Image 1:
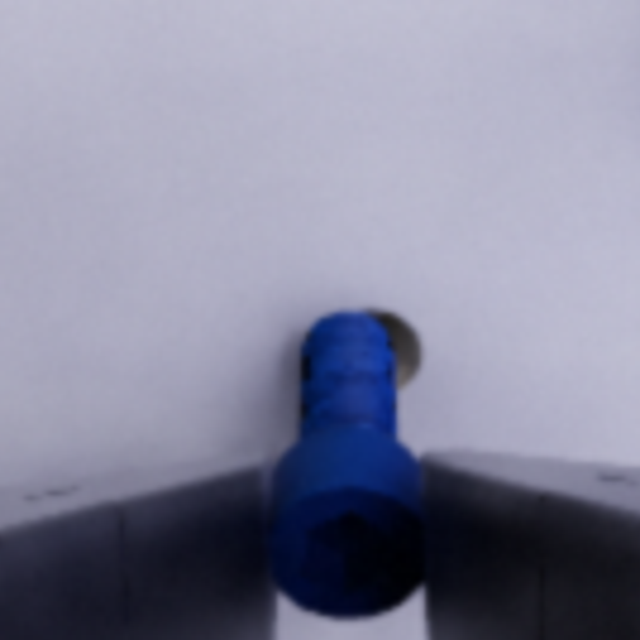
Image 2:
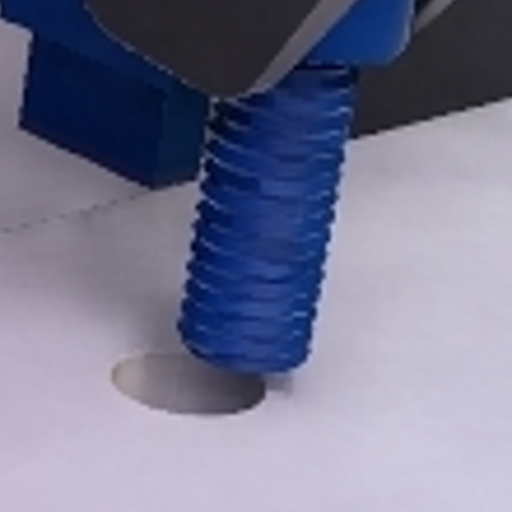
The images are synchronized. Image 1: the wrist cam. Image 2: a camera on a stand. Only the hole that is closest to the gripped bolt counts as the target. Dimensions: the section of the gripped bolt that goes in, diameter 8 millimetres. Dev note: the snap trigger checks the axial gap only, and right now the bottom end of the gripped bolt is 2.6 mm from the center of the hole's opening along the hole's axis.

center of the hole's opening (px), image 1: (370, 354)
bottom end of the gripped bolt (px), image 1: (347, 350)
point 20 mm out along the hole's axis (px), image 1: (370, 489)
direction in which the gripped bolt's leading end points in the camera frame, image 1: [0.02, -0.47, 0.88]
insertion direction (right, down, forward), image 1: [0.03, -0.47, 0.88]
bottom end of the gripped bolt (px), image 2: (243, 344)
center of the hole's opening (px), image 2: (188, 380)
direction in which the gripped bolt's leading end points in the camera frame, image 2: [-0.24, 0.92, 0.31]
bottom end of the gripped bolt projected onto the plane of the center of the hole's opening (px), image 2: (236, 382)
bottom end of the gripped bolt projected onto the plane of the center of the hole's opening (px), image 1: (347, 334)
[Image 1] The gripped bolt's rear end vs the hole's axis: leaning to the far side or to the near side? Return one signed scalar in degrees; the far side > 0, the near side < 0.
0.0
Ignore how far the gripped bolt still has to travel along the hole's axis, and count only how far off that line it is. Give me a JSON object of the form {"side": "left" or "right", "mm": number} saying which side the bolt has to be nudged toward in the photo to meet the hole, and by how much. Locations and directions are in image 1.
{"side": "right", "mm": 2.0}
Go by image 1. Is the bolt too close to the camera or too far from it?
Too close
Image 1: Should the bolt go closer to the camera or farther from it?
Farther
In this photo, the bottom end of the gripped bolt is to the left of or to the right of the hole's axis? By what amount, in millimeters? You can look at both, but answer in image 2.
2.8 mm right
